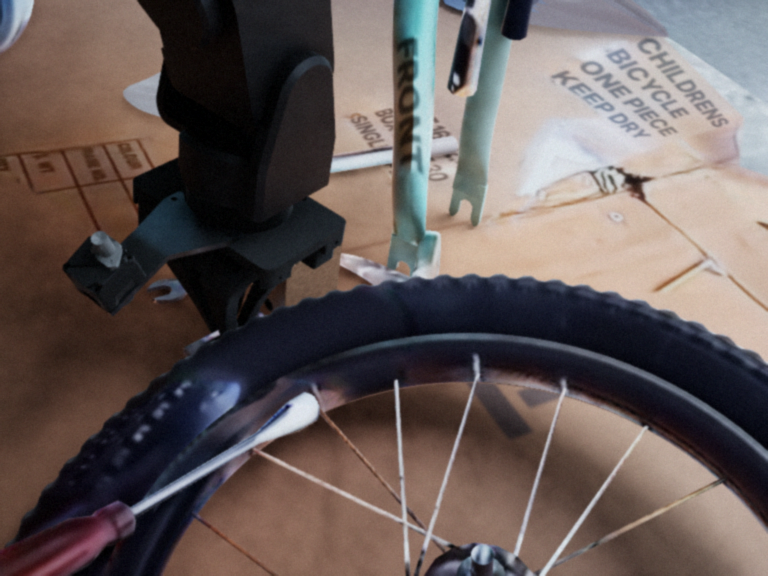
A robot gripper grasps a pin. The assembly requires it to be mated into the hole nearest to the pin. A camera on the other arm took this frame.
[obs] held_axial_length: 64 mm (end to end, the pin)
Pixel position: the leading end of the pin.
(260, 315)
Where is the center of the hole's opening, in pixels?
(268, 304)
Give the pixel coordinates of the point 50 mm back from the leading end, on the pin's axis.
(203, 344)
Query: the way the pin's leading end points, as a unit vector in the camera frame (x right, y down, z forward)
[0.57, -0.32, 0.76]
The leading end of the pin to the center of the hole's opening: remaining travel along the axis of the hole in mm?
5.5 mm
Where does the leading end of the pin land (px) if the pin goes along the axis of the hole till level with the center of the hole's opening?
(267, 311)
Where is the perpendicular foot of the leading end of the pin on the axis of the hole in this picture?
(261, 307)
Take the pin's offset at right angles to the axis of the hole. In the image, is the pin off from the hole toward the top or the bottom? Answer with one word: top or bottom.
bottom
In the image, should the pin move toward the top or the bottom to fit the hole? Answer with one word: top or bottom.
top
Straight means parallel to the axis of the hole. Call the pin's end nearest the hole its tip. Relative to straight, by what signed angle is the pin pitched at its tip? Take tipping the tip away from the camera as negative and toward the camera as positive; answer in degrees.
-14°
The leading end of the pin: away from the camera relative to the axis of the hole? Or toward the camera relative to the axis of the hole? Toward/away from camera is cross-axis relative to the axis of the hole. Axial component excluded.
away
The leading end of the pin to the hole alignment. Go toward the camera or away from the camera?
toward
